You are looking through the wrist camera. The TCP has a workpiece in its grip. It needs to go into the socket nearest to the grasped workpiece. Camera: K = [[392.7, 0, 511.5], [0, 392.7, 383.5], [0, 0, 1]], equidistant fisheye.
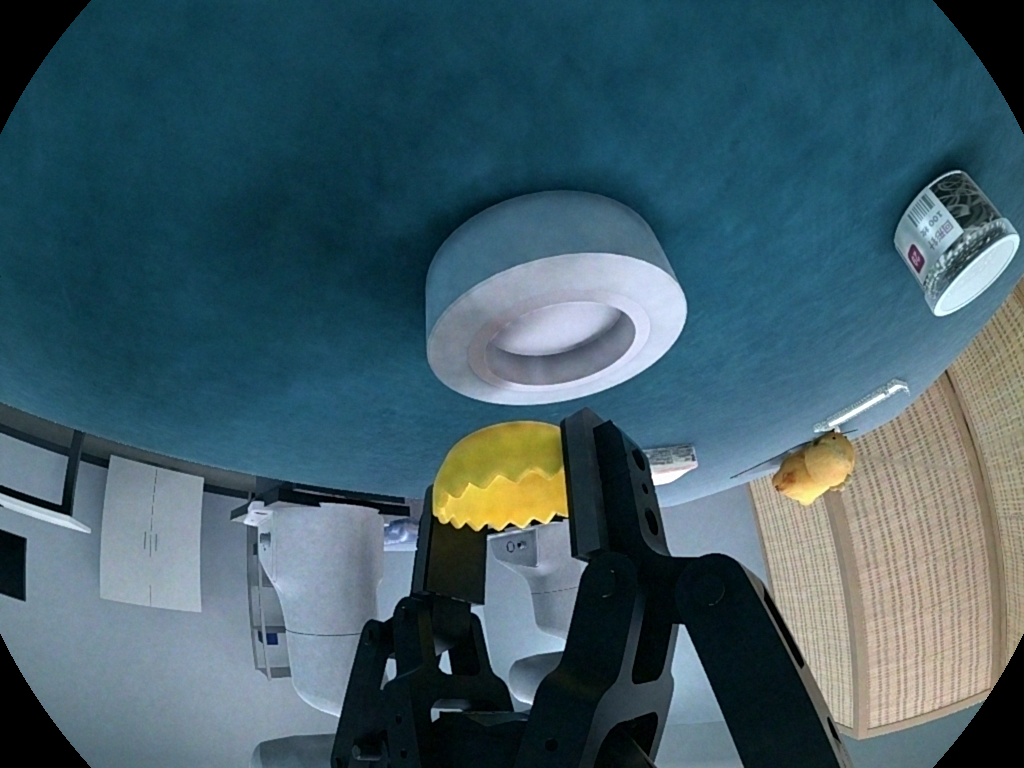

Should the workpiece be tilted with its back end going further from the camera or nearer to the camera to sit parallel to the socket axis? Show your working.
Leading end at (510, 443)
20 mm back along its center line: (520, 507)
If it were straight, that would be at (519, 509)
The difference has a component of 1.6 px nearer to the camera
At about 0.6 px/mm, that's 1.6 / 0.6 = 2.7 mm
Its back end leans asin(2.7 / 20) = 8° that way, so its leading end points further from the camera
=> Further
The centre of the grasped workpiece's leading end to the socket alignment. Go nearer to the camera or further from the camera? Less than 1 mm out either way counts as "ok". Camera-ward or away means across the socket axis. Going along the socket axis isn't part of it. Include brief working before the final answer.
Leading end at (510, 443), socket at (561, 350)
Gap along the axis ≈ 23.5 mm
Pushed straight in, it lands at (500, 373)
Its miss has a component of 12.6 px further from the camera
Scale that way ≈ 1.56 px/mm
Offset = 12.6 / 1.56 = 8.1 mm
=> Nearer
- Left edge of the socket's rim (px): (485, 364)
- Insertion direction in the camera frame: [-0.14, -0.89, 0.44]
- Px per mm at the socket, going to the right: 3.3
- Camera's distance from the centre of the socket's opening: 11.9 cm
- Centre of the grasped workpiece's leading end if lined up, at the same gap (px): (577, 422)
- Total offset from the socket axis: 21.6 mm
